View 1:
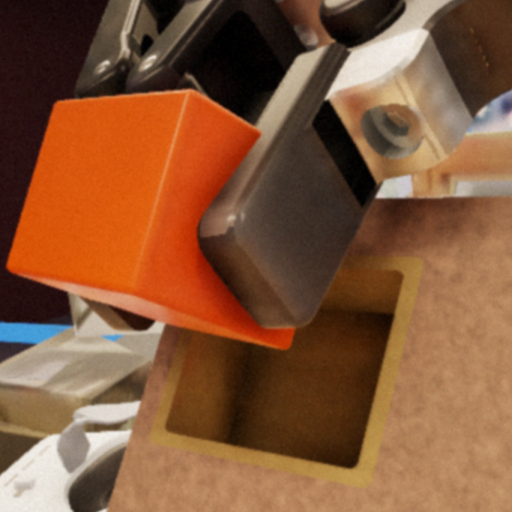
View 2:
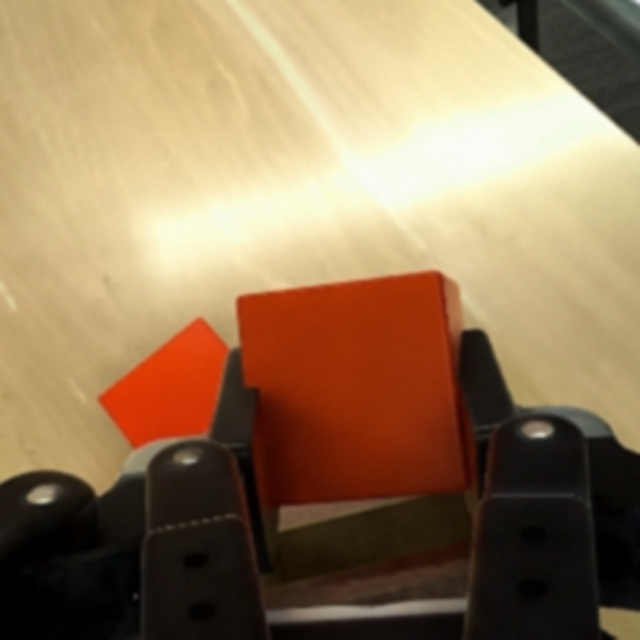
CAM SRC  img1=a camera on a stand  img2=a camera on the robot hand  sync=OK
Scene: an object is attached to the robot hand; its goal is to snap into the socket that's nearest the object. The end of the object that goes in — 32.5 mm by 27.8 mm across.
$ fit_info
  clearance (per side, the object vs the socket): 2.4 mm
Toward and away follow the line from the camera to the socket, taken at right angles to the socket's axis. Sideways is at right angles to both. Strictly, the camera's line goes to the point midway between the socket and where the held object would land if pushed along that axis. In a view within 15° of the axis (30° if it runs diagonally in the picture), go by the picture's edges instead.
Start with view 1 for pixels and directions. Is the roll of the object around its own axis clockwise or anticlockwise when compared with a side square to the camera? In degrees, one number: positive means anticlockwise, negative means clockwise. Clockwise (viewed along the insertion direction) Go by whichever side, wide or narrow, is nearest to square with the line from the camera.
12
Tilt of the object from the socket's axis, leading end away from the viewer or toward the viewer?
Toward
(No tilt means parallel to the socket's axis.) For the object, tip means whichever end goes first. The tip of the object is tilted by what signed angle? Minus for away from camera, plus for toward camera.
+4°
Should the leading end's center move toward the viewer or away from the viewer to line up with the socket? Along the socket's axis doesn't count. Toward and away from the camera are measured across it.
Toward
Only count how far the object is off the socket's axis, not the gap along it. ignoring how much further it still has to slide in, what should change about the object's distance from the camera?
make it closer
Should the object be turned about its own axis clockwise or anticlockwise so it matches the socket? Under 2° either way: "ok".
Anticlockwise
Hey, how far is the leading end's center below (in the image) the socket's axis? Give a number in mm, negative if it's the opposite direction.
-9.2
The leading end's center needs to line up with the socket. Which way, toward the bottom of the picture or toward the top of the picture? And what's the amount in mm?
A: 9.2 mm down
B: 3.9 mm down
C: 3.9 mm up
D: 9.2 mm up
A
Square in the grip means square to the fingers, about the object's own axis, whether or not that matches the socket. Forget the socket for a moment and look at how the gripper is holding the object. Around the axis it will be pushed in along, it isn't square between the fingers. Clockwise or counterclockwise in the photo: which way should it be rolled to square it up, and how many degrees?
counterclockwise, 10 degrees
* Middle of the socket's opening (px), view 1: (277, 355)
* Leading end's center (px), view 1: (240, 255)
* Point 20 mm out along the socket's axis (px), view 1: (214, 310)
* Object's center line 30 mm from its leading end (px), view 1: (103, 194)
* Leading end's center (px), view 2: (375, 490)
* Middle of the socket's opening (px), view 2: (362, 535)
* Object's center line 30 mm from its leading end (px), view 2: (354, 304)
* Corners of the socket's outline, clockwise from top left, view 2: (271, 533), (462, 486), (473, 538), (246, 593)
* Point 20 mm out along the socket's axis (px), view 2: (331, 424)
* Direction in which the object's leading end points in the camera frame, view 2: [0.11, 0.98, -0.14]
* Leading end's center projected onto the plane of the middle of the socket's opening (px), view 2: (392, 552)
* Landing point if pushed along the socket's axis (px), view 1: (270, 280)
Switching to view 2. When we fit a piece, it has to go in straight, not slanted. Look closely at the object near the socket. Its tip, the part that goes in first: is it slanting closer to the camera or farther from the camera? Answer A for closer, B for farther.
A
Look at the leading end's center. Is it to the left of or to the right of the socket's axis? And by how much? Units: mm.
Right, 4.1 mm
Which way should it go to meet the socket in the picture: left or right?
Left
